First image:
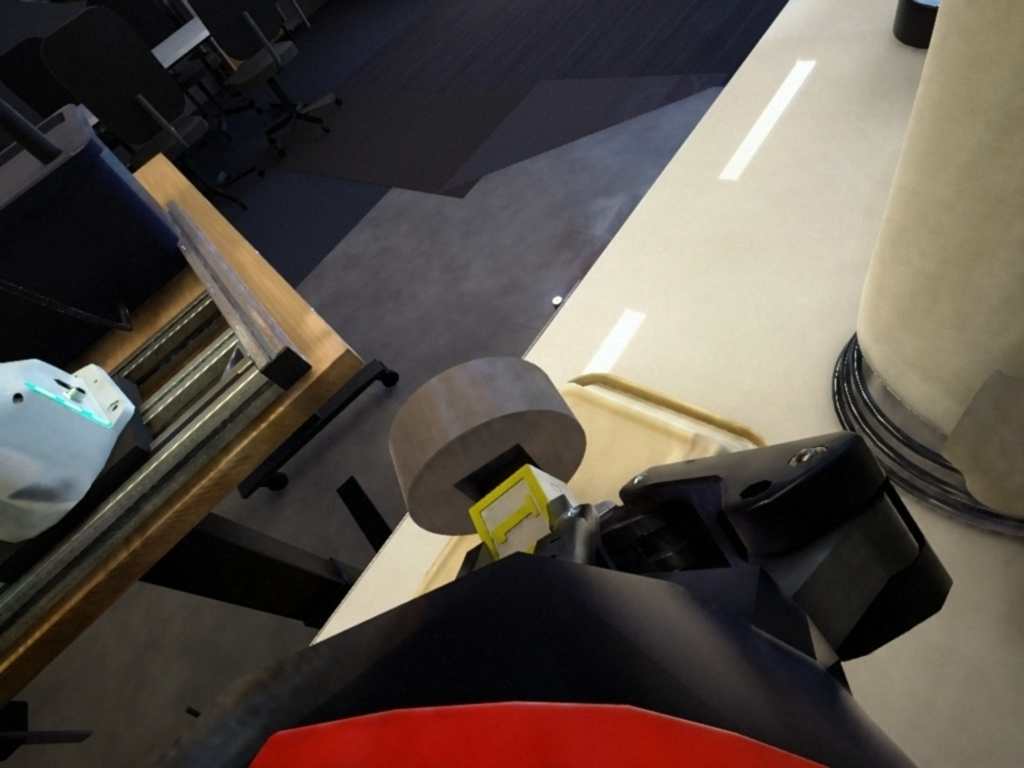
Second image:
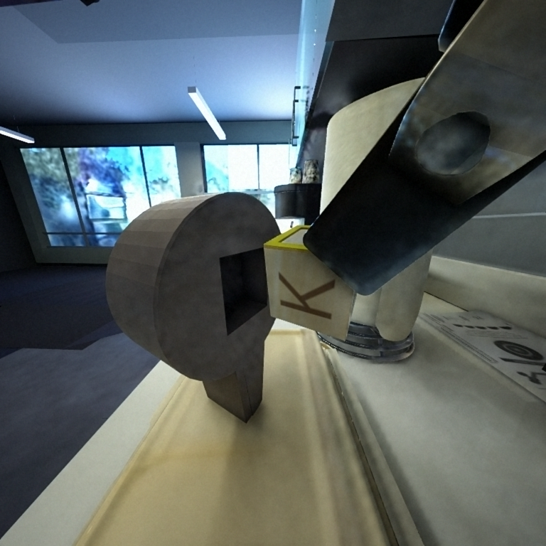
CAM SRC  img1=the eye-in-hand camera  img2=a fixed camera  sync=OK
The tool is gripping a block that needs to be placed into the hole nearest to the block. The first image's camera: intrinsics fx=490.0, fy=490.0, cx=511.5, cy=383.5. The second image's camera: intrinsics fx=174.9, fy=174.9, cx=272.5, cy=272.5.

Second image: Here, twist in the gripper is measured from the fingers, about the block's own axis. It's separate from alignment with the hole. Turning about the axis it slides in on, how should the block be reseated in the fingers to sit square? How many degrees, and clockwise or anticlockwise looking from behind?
14.1 degrees clockwise
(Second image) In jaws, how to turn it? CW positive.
+14.1°
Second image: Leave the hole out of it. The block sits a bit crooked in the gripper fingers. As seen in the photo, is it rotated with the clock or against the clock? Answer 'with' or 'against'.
against
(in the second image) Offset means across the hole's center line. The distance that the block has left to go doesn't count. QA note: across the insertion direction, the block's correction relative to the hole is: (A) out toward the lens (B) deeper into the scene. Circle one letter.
A
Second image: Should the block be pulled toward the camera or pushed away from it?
pulled
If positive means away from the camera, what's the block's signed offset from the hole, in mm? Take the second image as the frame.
+1.4 mm
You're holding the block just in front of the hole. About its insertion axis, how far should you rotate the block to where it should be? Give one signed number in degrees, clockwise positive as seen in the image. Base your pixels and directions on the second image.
+10.9°
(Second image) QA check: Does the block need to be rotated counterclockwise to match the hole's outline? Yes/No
No
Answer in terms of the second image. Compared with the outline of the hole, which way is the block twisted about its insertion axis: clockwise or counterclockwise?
It's twisted counterclockwise.
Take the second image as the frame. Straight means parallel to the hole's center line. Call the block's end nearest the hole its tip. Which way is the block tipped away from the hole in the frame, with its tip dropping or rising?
rising
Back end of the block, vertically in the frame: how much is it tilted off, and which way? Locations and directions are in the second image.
2.1°, down
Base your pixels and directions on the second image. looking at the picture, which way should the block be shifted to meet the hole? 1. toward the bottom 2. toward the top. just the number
1
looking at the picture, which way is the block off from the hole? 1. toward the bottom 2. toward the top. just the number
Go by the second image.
2
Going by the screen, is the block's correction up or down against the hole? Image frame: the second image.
The correction is down on the screen.
